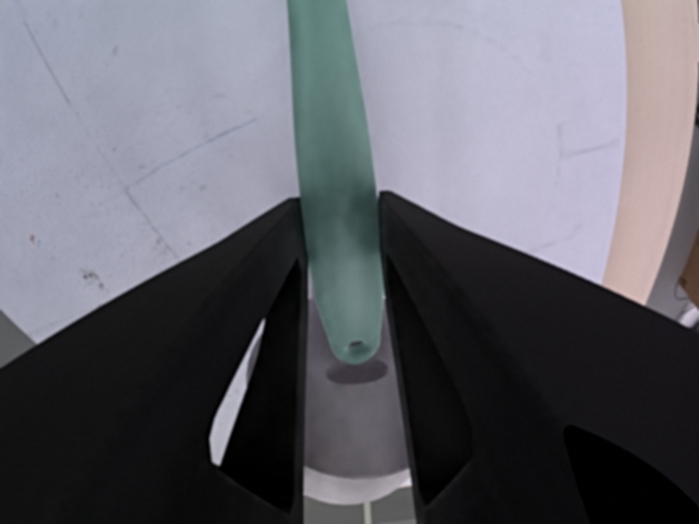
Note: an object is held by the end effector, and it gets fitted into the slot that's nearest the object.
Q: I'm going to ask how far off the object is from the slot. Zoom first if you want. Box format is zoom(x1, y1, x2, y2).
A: zoom(260, 110, 580, 430)
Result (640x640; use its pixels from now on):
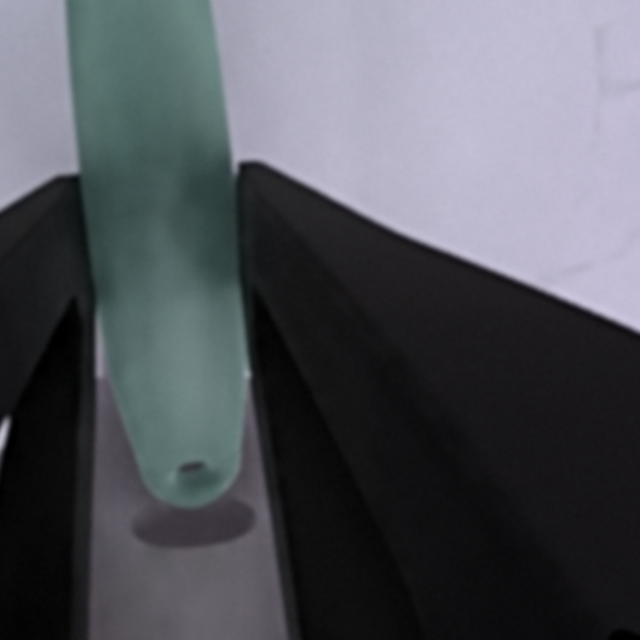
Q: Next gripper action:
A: Tilt the object's tail end 12° to the right and 7° nearer to the camera, pivoting on its leading end. Shift the object 0.6 mm to the right and 2.1 mm nearer to the camera. Then guide it straight in.
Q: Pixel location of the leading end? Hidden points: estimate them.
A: (194, 502)
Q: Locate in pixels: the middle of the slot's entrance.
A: (194, 521)
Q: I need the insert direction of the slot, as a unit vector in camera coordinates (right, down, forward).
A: [-0.10, 0.75, 0.65]
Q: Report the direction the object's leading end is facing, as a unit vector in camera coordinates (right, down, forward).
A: [0.09, 0.85, 0.52]
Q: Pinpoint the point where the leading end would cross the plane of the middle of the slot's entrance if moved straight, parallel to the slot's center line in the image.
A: (193, 510)
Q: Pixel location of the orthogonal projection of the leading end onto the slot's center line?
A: (196, 514)
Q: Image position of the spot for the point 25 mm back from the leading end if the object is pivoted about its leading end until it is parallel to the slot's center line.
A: (217, 397)
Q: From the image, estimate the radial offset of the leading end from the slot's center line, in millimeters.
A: 2.2 mm
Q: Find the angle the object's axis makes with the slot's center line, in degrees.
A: 14°
